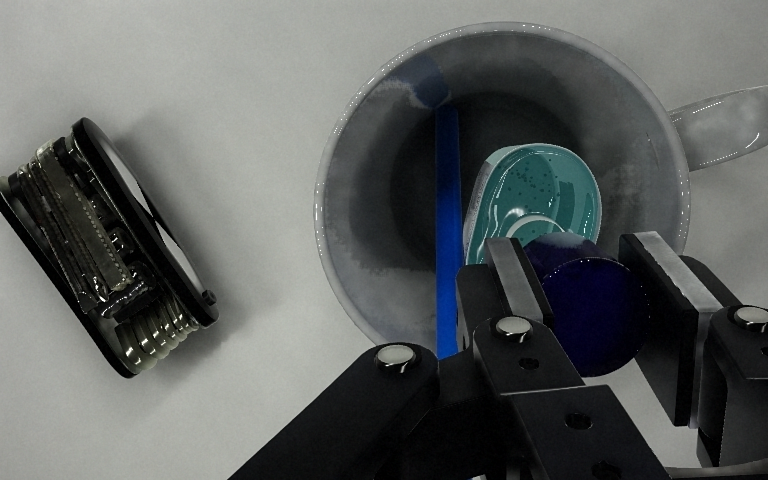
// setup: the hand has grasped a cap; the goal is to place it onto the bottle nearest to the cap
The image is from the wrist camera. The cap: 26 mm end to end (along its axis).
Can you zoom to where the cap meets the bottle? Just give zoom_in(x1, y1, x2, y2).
zoom_in(420, 190, 660, 430)
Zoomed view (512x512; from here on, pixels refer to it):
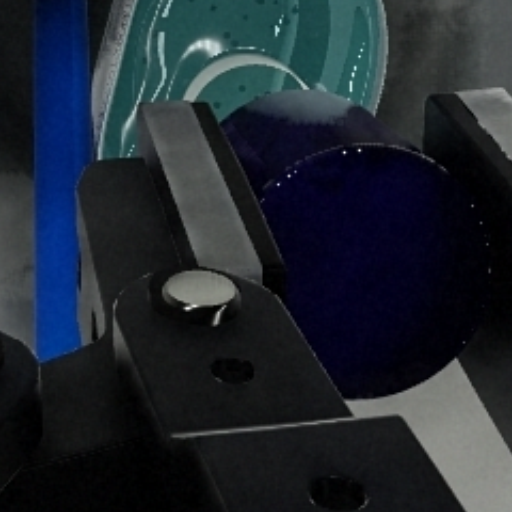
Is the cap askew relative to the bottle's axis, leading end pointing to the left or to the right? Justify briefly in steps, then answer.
Leading end at [296, 197]
20 mm back along its center line: [344, 255]
If it were straight, that would be at [322, 234]
The difference has a component of 22.9 px to the right
At about 11.44 px/mm, that's 22.9 / 11.44 = 2.0 mm
Its rear end leans asin(2.0 / 20) = 6° that way, so its leading end points to the left
=> Left
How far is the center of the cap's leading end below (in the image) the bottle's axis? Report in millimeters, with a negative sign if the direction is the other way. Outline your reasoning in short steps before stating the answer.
Leading end at [296, 197], bottle at [242, 120]
Gap along the axis ≈ 26.5 mm
Pushed straight on, it lands at [269, 159]
Its miss has a component of 38.5 px toward the bottom of the picture
Scale that way ≈ 8.55 px/mm
Offset = 38.5 / 8.55 = 4.5 mm
=> 4.5
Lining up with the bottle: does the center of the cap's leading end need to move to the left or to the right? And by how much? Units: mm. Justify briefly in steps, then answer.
Leading end at [296, 197], bottle at [242, 120]
Gap along the axis ≈ 26.5 mm
Pushed straight on, it lands at [269, 159]
Its miss has a component of 27.8 px to the right
Scale that way ≈ 8.74 px/mm
Offset = 27.8 / 8.74 = 3.2 mm
=> 3.2 mm left
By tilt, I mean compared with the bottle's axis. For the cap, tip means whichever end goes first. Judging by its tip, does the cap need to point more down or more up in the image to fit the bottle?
down
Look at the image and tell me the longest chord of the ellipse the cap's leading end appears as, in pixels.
225
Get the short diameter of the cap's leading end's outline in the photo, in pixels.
211
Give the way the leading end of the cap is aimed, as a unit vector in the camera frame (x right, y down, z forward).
[0.00, -0.21, 0.98]
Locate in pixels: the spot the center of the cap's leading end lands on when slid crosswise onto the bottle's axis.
[265, 152]
